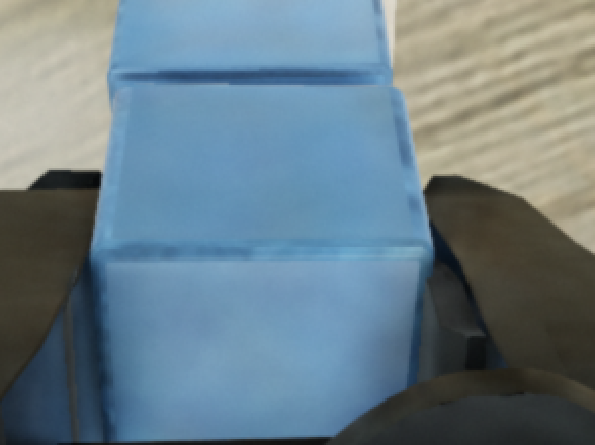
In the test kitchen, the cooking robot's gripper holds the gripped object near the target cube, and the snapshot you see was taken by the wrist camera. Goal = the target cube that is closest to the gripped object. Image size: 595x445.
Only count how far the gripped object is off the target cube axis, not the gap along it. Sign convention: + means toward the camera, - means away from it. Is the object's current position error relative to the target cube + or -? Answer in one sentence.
The error is +.
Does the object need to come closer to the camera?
No.
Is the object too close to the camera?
Yes.
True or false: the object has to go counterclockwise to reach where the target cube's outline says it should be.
True.
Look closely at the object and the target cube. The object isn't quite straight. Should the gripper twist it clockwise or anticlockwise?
anticlockwise
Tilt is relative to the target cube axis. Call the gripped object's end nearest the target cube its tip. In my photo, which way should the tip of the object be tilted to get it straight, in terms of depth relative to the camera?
Toward the camera
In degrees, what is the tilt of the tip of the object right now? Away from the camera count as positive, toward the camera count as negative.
+4°
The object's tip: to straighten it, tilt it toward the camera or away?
Toward, by 4°.
